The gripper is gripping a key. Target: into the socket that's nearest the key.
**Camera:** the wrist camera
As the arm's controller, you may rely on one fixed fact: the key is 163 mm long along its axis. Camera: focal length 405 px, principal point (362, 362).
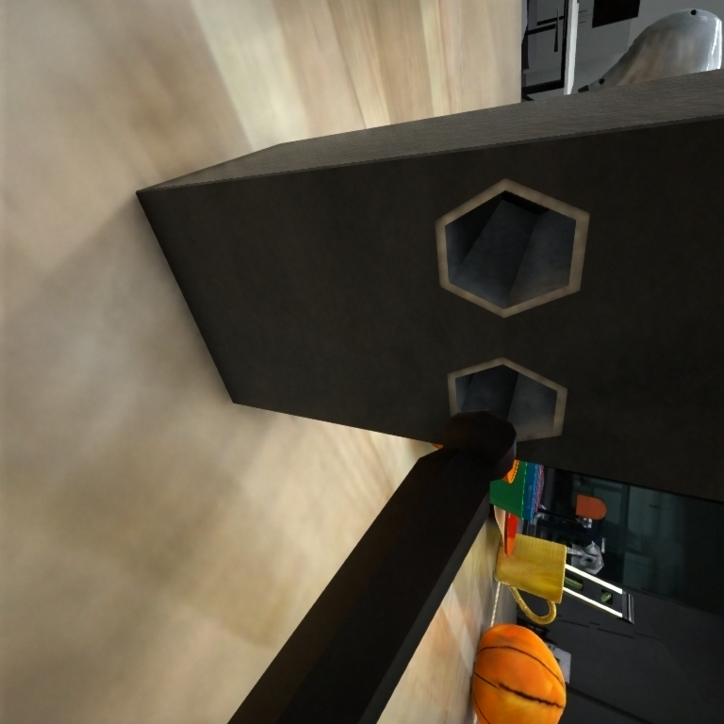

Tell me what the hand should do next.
Tilt the key's back end 12 degrees to the right and 6 degrees nearer to the camera, pivoting on its leading end. Shift the key 2.1 mm further from the camera. Then push it straight in.
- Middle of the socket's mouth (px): (503, 404)
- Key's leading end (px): (491, 424)
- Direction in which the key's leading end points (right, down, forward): [0.60, -0.57, 0.56]
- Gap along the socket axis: 7.0 mm
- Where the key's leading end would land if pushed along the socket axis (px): (500, 392)
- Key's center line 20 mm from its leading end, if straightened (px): (452, 558)
